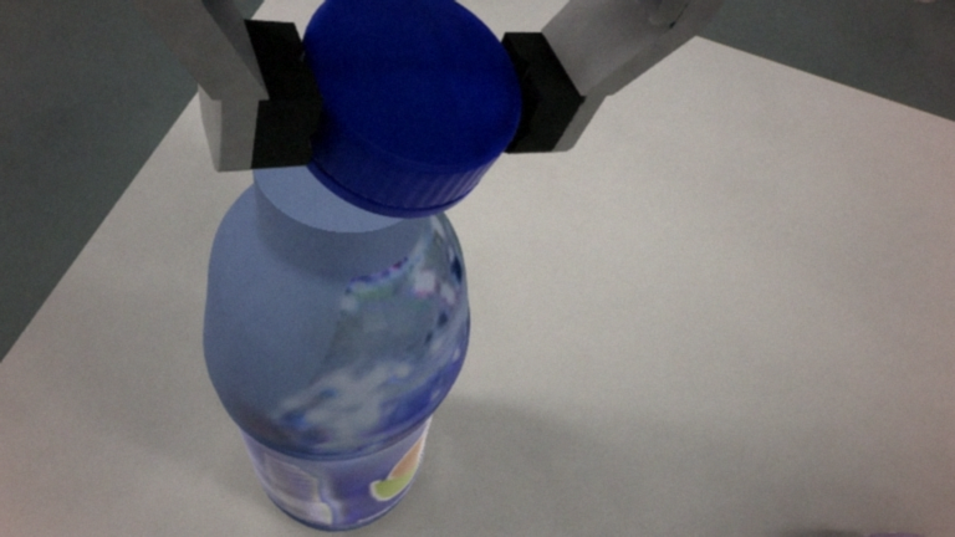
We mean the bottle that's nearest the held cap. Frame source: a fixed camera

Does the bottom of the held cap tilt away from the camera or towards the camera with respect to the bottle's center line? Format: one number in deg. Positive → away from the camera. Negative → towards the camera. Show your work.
Bottom at [390, 124]
10 mm back along its center line: [406, 95]
If it were straight, that would be at [394, 86]
The difference has a component of 6.0 px towards the camera
At about 3.93 px/mm, that's 6.0 / 3.93 = 1.5 mm
Its top leans asin(1.5 / 10) = 9° that way, so its bottom points away from the camera
=> 9
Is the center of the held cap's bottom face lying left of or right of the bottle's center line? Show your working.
Bottom at [390, 124], bottle at [344, 161]
Gap along the axis ≈ 5.4 mm
Pushed straight on, it lands at [388, 143]
Its miss has a component of 42.5 px right
Scale that way ≈ 5.13 px/mm
Offset = 42.5 / 5.13 = 8.3 mm
=> Right
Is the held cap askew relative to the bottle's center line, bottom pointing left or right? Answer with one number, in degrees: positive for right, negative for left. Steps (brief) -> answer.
Bottom at [390, 124]
10 mm back along its center line: [406, 95]
If it were straight, that would be at [394, 86]
The difference has a component of 12.1 px right
At about 5.55 px/mm, that's 12.1 / 5.55 = 2.2 mm
Its top leans asin(2.2 / 10) = 13° that way, so its bottom points left
=> -13
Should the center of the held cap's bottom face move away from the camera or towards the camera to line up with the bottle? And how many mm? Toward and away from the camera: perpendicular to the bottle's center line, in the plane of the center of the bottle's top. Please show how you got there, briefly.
Bottom at [390, 124], bottle at [344, 161]
Gap along the axis ≈ 5.4 mm
Pushed straight on, it lands at [388, 143]
Its miss has a component of 22.0 px away from the camera
Scale that way ≈ 3.86 px/mm
Offset = 22.0 / 3.86 = 5.7 mm
=> 5.7 mm towards
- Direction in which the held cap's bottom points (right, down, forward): [-0.40, 0.35, 0.85]
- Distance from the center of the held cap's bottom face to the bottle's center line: 10.1 mm
